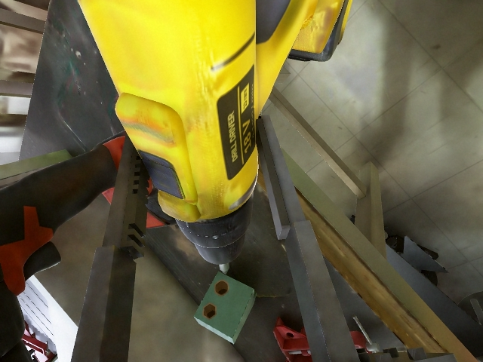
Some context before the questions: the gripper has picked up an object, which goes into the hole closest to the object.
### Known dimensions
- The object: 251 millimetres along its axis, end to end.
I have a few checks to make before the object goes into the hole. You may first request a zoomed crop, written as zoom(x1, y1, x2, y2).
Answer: zoom(160, 220, 260, 320)
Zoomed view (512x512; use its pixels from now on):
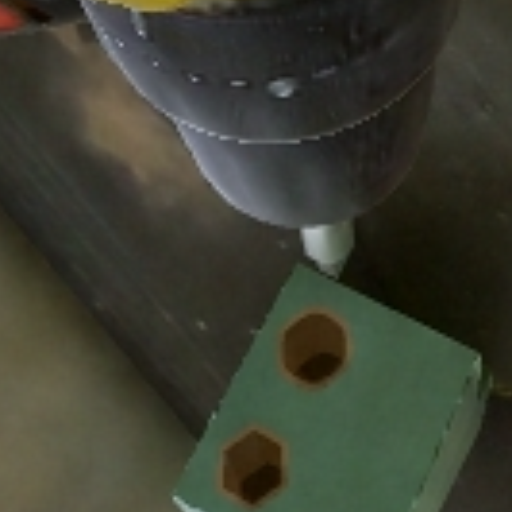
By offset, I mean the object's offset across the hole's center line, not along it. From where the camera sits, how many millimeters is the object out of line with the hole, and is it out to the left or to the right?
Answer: 7.4 mm, to the right
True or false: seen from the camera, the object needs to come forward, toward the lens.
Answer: True
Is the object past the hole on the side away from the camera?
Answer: Yes
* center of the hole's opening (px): (313, 347)
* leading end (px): (335, 274)
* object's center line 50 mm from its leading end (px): (315, 171)
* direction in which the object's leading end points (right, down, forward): [0.02, 0.63, 0.78]
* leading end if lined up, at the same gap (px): (303, 306)
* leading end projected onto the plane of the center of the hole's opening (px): (342, 316)
